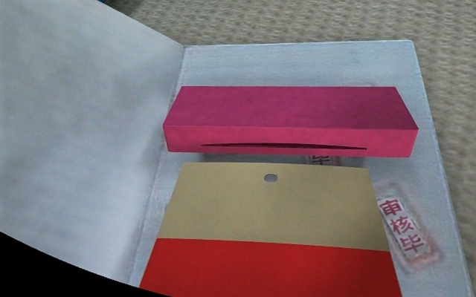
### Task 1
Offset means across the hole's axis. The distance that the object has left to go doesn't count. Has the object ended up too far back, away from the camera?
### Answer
No
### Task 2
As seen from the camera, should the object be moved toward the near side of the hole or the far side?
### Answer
far
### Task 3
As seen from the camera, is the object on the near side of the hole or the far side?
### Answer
near
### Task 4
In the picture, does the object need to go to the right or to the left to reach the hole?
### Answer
It needs to go to the right.
